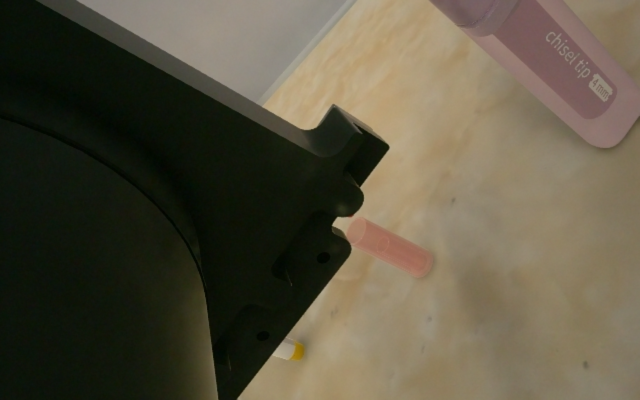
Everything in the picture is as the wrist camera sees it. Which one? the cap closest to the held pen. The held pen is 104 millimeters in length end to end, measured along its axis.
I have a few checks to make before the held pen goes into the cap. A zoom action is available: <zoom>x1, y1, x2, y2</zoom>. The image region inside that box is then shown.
<zoom>320, 150, 420, 250</zoom>
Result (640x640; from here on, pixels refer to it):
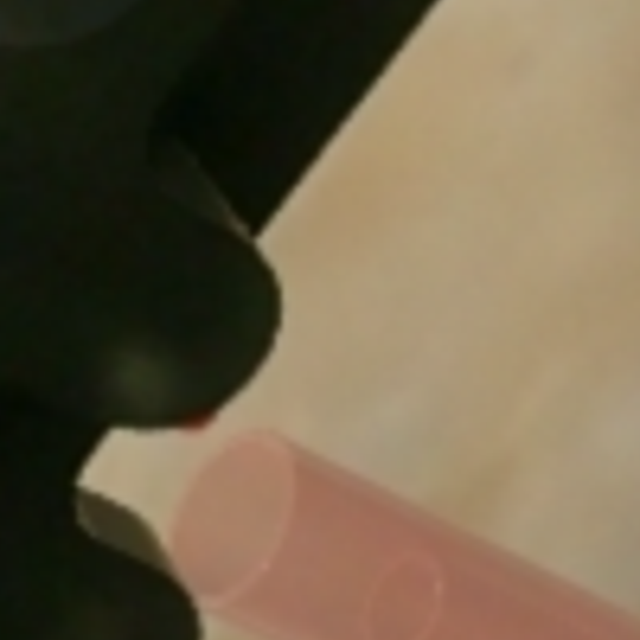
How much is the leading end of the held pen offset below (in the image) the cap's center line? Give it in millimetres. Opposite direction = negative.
-5.2
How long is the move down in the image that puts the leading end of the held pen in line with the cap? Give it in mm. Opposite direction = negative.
5.2
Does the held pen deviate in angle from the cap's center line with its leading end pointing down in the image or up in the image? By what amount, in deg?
0 deg
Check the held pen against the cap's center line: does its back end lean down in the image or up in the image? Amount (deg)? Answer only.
0 deg
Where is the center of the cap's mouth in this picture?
[228, 518]
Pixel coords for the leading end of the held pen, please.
[213, 420]
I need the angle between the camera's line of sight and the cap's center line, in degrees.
55 deg
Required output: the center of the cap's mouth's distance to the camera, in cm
20.3 cm
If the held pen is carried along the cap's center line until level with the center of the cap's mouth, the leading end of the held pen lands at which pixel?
[277, 452]
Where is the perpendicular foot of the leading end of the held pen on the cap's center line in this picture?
[164, 486]
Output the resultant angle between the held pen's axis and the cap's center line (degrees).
0 deg
